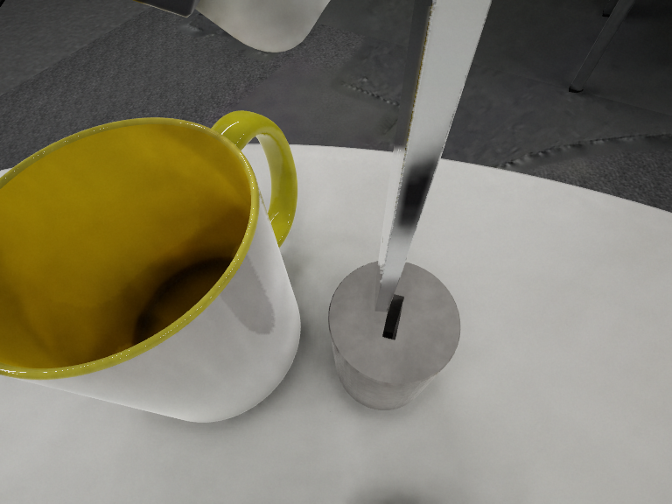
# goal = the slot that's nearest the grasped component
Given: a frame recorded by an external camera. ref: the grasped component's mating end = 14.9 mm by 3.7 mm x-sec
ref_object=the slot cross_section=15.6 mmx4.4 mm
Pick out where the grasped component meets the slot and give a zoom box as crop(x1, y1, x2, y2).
crop(230, 90, 510, 370)
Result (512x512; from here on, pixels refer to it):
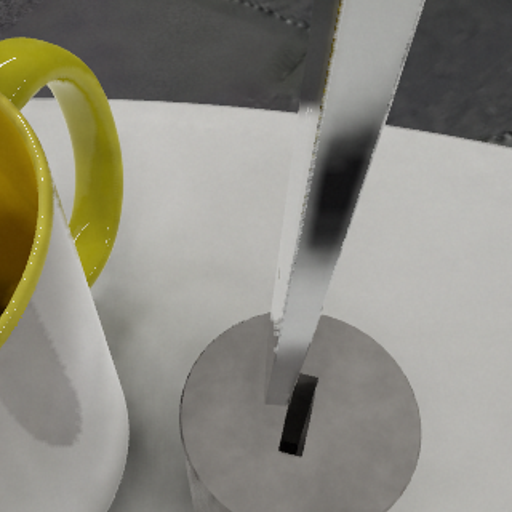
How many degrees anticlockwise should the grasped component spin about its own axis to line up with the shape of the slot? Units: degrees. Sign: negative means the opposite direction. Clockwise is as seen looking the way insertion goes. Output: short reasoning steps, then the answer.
Across its bottom, its midline runs from (265, 374) to (286, 376)
Matched to the slot, that would run from (265, 372) to (286, 378)
So it's rolled about 11° anticlockwise
=> -11
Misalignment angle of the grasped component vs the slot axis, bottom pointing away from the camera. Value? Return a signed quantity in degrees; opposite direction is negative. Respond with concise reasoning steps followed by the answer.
Bottom at (275, 375)
50 mm back along its center line: (310, 215)
If it were straight, that would be at (310, 160)
The difference has a component of 51.9 px nearer to the camera
At about 8.22 px/mm, that's 51.9 / 8.22 = 6.3 mm
Its top leans asin(6.3 / 50) = 7° that way, so its bottom points further from the camera
=> 7
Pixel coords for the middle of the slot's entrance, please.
(298, 413)
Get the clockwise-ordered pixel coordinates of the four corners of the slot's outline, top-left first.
(295, 371), (319, 377), (302, 457), (277, 450)
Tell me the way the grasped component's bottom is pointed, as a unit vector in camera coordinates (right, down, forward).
[0.06, 0.40, 0.91]
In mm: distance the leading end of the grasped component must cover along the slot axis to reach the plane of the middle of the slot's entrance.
14.2 mm
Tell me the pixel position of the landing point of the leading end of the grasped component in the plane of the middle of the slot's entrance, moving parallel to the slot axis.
(270, 407)
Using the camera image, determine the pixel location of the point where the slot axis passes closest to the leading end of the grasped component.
(307, 381)
